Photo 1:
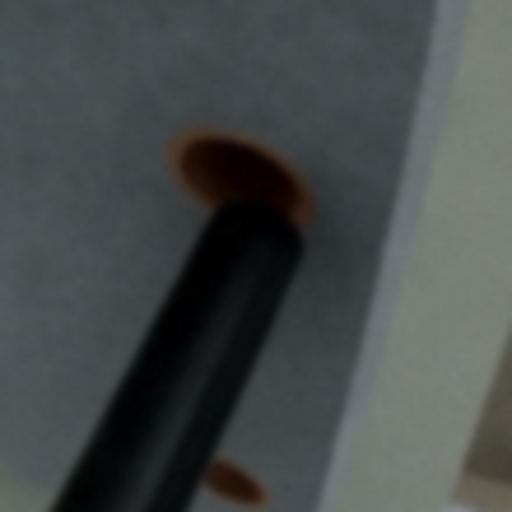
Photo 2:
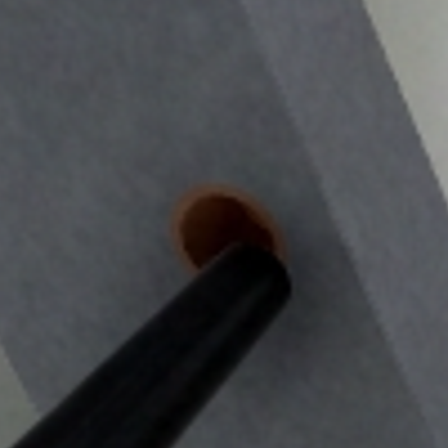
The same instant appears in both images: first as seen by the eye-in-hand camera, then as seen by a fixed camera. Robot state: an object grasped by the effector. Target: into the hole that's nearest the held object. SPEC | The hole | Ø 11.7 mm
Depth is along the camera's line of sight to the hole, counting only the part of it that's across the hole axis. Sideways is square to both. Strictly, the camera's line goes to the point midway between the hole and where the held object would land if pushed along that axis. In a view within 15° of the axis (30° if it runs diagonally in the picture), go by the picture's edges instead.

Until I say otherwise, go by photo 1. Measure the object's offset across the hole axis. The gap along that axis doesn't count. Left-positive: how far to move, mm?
3.4 mm

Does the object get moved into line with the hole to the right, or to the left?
left

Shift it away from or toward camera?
Toward
